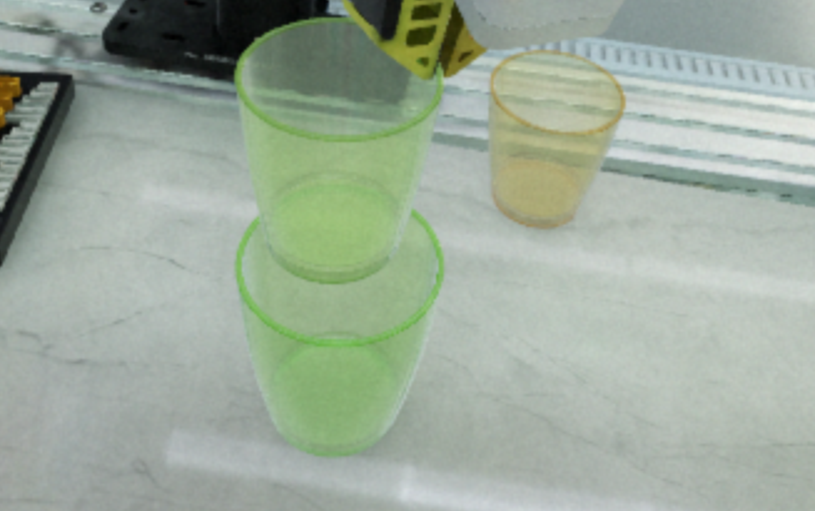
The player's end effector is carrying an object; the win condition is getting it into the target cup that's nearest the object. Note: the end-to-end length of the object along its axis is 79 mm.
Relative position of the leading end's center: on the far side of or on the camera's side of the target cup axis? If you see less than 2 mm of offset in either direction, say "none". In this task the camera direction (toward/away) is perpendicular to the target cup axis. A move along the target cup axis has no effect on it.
Far side
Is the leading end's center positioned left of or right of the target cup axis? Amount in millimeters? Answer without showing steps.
4 mm left
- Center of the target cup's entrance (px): (341, 257)
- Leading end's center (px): (333, 234)
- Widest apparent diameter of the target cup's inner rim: 197 px
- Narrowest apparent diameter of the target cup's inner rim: 150 px
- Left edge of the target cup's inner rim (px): (241, 255)
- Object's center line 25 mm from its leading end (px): (335, 187)
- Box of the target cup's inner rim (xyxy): [241, 188, 438, 339]
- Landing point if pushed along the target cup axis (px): (332, 249)
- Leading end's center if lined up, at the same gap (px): (342, 242)
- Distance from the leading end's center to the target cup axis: 6 mm
